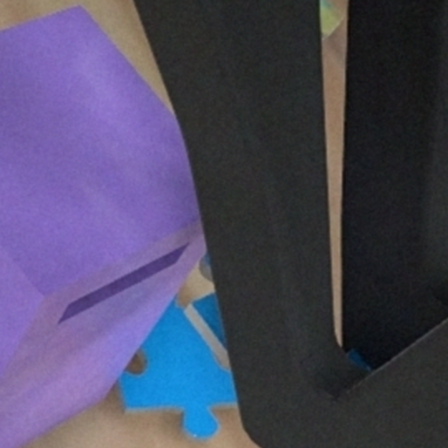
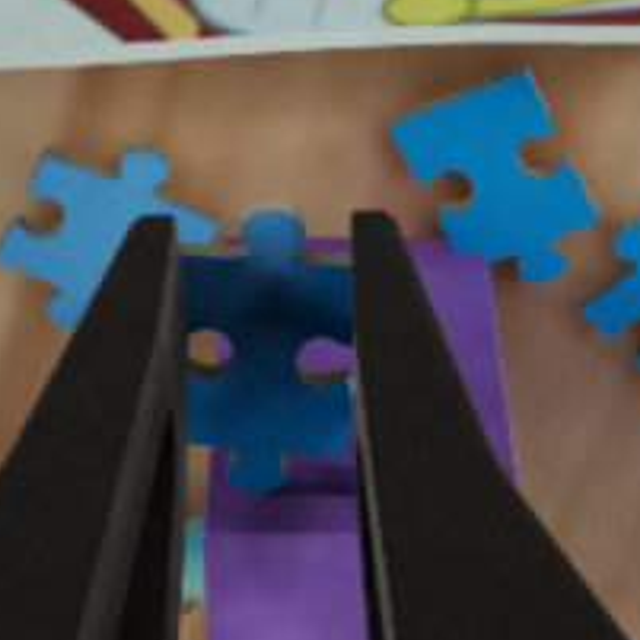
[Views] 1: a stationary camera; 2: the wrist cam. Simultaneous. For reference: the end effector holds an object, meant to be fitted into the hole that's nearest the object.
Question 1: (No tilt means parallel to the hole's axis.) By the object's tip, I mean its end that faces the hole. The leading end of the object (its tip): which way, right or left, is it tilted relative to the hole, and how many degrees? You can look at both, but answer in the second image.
Left, 4°
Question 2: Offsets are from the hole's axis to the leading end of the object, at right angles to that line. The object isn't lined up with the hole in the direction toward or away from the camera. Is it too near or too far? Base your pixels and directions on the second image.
Too near
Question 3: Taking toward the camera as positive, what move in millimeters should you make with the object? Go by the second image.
-2.9 mm
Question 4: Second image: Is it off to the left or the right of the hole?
left
